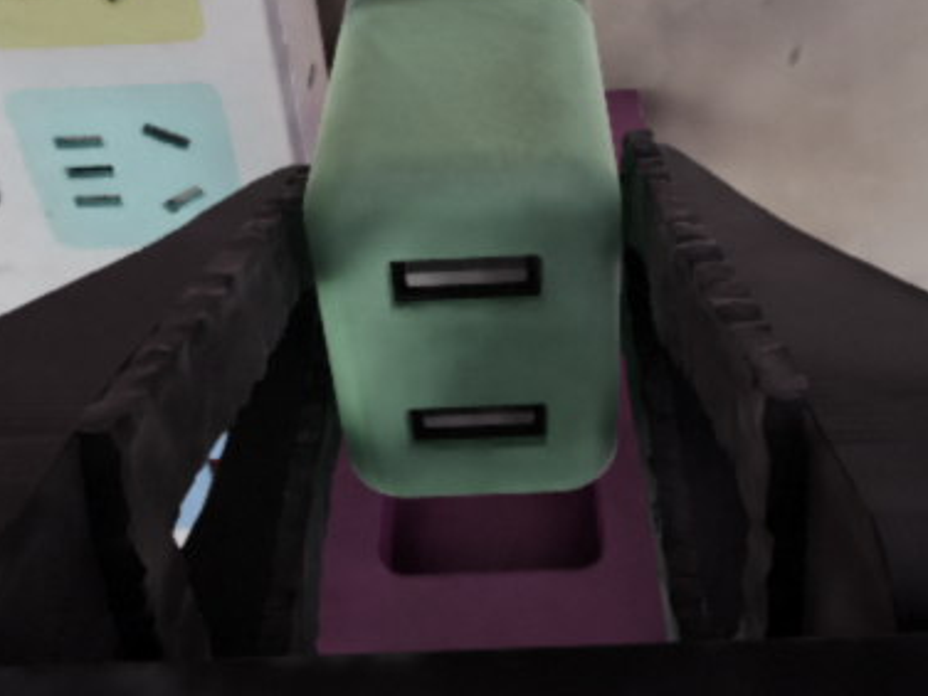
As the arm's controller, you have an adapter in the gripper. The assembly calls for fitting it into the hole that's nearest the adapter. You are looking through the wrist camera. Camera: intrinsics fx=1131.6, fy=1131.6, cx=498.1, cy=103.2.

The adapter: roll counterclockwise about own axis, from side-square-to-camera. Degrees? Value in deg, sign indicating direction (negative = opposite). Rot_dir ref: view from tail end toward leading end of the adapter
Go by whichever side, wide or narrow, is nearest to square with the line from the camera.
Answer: -3.1
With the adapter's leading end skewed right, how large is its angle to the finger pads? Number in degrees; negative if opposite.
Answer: 0.1
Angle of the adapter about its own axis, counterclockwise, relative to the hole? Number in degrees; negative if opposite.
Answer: 0.0
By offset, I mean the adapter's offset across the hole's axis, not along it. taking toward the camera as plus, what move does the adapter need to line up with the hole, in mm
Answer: -10 mm
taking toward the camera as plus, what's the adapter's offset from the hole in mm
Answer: +10 mm
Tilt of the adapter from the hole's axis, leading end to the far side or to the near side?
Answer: Near side
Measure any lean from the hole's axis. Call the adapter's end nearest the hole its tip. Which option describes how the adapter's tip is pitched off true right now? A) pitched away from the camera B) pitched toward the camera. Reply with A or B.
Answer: B
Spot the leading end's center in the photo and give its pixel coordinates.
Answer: (484,342)
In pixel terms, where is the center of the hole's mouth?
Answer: (490,415)
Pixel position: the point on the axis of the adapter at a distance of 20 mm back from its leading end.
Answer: (474,207)
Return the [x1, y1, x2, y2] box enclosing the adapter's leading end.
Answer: [370, 218, 599, 508]
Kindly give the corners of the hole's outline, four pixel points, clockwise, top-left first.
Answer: (398,296), (580,289), (608,567), (376,576)
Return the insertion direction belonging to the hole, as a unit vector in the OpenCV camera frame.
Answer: [0.04, 0.80, 0.59]
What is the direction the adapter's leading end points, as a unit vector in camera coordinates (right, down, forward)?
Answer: [0.05, 0.84, 0.54]
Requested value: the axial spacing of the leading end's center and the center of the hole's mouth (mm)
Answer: 26
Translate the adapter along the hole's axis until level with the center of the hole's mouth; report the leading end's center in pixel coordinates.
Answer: (494,480)
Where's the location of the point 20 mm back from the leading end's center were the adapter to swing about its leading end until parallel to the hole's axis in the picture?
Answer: (475,214)
